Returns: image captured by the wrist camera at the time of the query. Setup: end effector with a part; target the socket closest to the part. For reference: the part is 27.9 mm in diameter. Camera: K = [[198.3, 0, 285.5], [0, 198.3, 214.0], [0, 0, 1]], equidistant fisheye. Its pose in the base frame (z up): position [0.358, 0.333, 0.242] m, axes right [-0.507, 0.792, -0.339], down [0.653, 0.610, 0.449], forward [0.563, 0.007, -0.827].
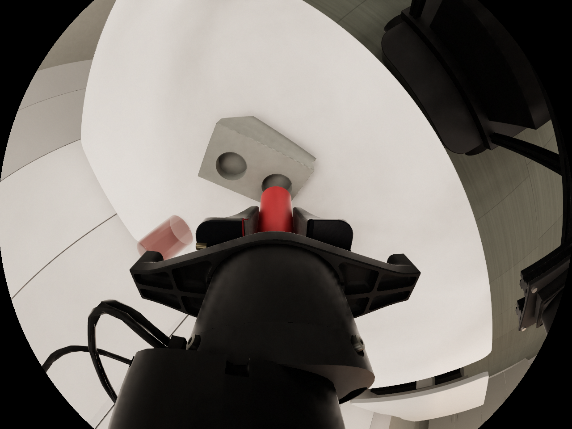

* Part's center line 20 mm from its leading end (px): (275, 212)
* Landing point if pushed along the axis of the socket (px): (276, 192)
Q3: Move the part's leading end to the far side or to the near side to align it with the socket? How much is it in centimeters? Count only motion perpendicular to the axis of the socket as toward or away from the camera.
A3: 0.66 cm to the near side
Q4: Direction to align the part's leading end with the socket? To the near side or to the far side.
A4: Near side
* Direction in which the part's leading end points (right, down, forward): [-0.03, -0.66, 0.75]
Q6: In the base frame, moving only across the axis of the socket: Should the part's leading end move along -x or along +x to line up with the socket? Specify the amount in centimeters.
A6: 0.60 cm -x
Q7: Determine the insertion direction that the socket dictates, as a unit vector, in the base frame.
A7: [0.00, -0.41, -0.91]
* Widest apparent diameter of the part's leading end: 30 px
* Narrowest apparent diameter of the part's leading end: 24 px
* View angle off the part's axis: 36.5 deg
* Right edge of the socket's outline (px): (292, 187)
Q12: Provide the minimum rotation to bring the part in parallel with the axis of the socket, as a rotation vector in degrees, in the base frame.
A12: [1, 0, 0]
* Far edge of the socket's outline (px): (276, 199)
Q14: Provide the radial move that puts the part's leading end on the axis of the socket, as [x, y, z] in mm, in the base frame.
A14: [-6.0, -2.5, 1.1]
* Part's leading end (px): (276, 198)
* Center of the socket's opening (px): (276, 187)
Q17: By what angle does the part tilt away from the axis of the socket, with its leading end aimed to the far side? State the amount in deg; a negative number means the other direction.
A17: 0.1
